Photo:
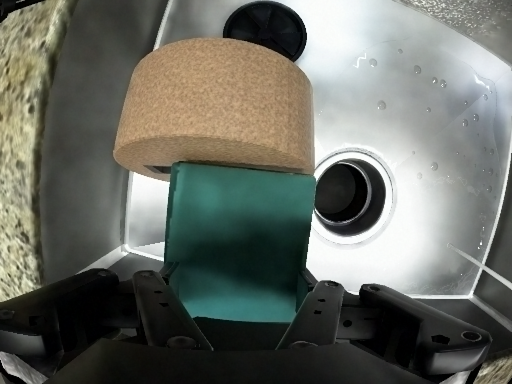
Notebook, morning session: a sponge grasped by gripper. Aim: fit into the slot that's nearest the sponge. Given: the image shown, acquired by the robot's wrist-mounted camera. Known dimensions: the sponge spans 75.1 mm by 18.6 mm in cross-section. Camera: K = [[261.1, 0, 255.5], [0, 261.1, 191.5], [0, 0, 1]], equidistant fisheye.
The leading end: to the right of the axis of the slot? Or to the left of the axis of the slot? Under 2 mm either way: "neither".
Right
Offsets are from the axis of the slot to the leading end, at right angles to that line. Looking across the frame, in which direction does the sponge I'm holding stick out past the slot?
To the right.
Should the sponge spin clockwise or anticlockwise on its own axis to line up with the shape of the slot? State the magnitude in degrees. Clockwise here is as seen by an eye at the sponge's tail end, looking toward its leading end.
Anticlockwise, 1°
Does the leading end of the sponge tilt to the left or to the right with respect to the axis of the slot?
Right
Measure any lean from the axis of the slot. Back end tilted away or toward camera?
away
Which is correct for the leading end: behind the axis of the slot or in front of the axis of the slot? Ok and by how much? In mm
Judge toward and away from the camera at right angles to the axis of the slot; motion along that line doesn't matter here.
Can't tell exactly from this view: probably between 32.0 mm in front and 20.0 mm in front. I'd look again from closer, or from another side.
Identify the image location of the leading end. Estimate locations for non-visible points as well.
(245, 167)
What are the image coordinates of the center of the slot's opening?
(213, 172)
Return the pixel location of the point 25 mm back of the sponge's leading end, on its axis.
(240, 214)
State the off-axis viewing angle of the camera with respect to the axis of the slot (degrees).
77°
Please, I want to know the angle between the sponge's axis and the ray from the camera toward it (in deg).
84°
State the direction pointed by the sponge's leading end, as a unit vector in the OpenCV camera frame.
[0.10, -0.99, 0.01]
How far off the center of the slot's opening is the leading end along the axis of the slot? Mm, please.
2.9 mm
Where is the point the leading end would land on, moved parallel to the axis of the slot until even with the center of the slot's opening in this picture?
(246, 162)
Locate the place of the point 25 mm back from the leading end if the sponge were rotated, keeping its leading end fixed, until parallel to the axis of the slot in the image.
(242, 215)
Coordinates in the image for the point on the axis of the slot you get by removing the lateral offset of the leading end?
(212, 176)
